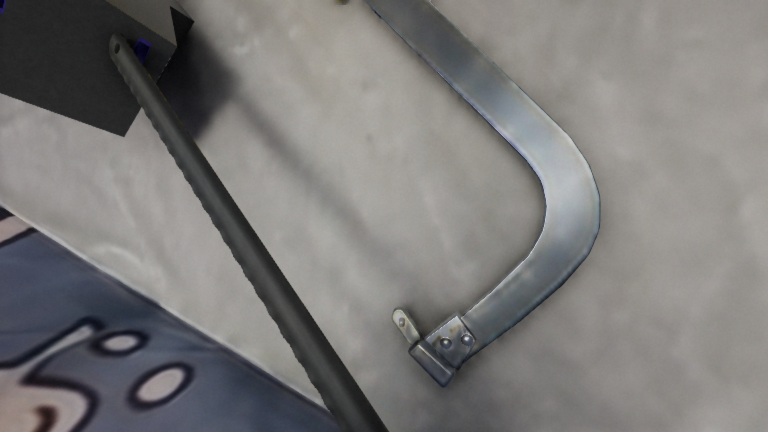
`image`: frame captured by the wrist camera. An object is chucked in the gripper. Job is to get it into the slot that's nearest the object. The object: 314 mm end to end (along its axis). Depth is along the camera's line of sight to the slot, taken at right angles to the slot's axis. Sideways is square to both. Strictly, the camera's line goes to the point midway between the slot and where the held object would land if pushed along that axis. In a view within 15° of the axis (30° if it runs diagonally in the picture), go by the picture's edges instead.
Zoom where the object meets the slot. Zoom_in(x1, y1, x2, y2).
zoom_in(50, 0, 190, 140)
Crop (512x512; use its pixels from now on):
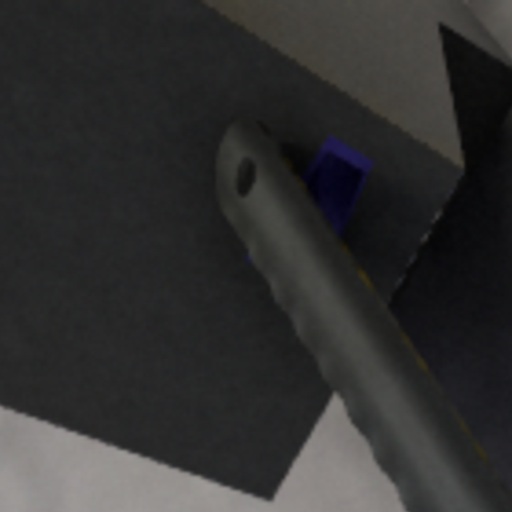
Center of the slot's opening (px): [322, 217]
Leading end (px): [226, 142]
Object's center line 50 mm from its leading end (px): [420, 444]
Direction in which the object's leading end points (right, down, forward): [-0.63, -0.73, 0.28]
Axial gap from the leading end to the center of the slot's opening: 1.2 mm
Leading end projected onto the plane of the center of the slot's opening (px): [226, 138]

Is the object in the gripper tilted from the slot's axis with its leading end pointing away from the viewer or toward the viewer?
Toward

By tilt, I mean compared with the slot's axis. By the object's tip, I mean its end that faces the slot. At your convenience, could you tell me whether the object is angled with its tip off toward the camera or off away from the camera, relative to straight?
Toward

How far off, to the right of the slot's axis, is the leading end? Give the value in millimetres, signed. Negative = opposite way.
-7.7

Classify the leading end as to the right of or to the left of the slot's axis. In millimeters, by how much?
Left, 7.7 mm

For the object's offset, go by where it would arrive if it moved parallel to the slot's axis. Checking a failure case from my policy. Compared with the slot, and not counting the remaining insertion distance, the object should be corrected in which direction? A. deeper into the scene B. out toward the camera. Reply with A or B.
A

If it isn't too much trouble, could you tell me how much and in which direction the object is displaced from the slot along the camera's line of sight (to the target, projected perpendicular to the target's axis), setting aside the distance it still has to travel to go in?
4.8 mm toward the camera

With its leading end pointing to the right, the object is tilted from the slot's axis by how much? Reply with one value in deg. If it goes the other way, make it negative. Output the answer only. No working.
-17
